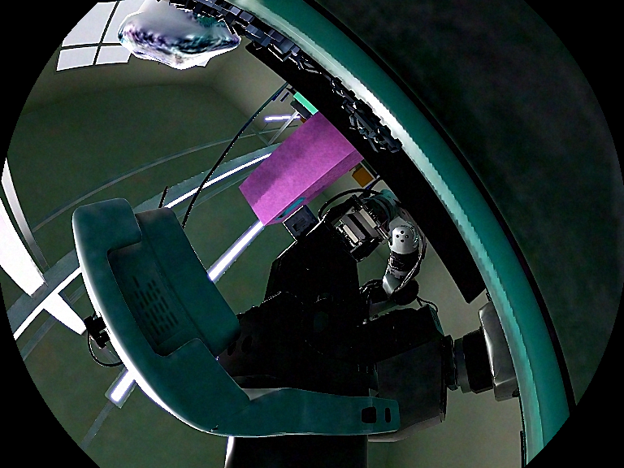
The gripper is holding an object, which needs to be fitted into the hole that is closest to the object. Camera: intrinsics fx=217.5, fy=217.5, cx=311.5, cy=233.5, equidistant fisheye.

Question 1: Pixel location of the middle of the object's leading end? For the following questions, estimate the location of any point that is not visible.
[293, 213]
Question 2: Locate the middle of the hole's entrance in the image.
[290, 208]
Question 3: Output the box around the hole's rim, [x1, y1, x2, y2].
[277, 199, 303, 218]
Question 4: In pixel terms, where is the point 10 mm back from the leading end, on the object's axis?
[303, 225]
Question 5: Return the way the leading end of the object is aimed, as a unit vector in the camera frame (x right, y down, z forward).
[-0.60, -0.80, -0.04]
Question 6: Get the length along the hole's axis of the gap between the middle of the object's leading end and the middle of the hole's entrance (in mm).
4.9
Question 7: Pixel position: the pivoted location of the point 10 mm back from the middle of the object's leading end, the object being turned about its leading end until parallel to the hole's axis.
[302, 225]
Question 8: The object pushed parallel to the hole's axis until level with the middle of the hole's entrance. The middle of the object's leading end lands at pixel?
[289, 207]
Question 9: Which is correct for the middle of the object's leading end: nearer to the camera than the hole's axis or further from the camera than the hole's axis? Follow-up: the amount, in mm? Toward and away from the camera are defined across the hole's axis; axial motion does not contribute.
Unclear from this view: probably between 14.0 mm nearer and 1.0 mm nearer. I'd look again from closer, or from another side.
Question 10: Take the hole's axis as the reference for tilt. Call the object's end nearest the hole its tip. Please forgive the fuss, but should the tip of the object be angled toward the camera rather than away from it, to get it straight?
No
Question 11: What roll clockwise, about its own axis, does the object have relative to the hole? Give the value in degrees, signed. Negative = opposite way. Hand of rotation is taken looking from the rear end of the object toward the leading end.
0.1
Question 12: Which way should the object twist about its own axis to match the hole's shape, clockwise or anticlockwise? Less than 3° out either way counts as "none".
none
